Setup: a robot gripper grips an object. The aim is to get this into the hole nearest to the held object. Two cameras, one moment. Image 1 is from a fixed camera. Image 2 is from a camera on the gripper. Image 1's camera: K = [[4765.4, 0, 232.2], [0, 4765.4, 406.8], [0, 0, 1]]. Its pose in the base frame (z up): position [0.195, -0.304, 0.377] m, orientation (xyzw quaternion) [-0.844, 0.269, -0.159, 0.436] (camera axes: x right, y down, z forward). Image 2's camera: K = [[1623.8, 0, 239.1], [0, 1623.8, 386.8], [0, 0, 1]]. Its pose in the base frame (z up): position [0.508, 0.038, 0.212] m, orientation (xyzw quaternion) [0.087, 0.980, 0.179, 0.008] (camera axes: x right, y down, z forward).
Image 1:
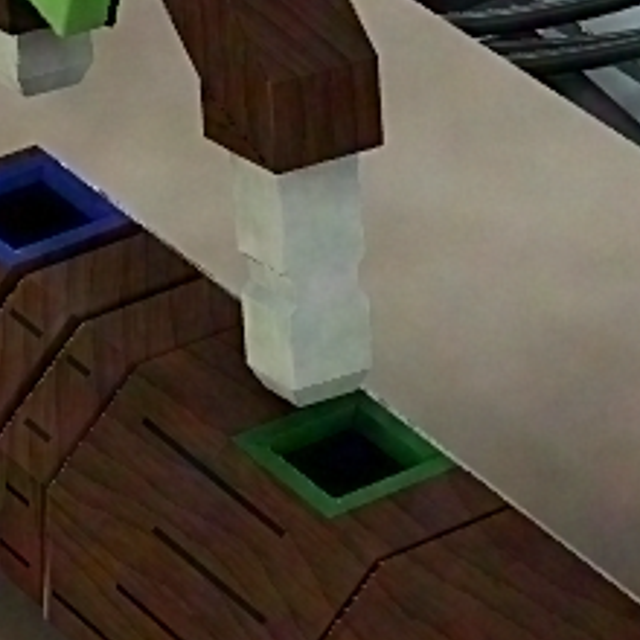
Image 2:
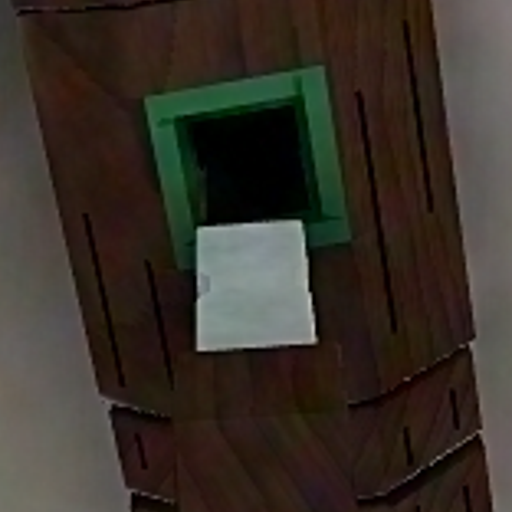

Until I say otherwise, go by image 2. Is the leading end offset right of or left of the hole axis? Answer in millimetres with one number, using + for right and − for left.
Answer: 0

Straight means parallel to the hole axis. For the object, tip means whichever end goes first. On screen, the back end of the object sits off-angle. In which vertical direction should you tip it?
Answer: Up

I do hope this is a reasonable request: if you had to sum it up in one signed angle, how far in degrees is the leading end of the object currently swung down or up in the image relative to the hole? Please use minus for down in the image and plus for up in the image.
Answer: +13°

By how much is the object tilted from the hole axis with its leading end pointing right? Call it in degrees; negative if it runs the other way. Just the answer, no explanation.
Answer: 0

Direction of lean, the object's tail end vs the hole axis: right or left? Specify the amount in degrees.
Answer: 0 degrees

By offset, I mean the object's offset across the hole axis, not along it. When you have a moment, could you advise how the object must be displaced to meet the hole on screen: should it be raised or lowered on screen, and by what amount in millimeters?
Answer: Raised, 9 mm

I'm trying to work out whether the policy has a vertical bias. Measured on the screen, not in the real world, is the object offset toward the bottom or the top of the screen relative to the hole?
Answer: Bottom

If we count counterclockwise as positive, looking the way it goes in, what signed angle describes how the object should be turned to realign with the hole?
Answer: 6°

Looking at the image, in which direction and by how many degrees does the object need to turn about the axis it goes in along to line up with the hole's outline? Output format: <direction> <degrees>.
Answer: counterclockwise 6

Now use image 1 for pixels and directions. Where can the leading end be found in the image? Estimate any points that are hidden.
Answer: (311, 389)

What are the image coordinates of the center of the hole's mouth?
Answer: (344, 451)

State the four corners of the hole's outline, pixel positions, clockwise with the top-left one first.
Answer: (267, 442), (354, 407), (422, 460), (334, 496)

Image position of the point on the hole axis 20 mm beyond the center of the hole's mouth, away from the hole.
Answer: (352, 321)

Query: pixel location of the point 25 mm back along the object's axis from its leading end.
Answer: (298, 208)

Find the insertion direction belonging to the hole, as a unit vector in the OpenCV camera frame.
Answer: [-0.03, 0.82, 0.57]

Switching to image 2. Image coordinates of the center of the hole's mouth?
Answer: (249, 170)

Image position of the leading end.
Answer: (251, 255)

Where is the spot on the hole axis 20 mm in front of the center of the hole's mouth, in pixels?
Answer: (252, 213)

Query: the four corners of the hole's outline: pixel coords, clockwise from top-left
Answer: (178, 121), (299, 100), (318, 218), (200, 238)

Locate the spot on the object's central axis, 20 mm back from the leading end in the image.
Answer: (257, 347)

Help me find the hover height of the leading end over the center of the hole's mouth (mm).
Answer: 4

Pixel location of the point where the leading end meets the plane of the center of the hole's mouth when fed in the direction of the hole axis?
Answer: (250, 246)

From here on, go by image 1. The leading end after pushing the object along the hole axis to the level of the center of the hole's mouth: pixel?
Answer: (309, 414)

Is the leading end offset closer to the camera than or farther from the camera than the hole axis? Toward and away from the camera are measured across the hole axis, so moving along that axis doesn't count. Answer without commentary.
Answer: Farther

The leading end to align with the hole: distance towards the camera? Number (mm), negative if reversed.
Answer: 8

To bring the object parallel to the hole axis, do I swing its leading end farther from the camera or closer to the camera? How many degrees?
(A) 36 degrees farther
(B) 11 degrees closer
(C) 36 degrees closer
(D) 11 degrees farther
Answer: D
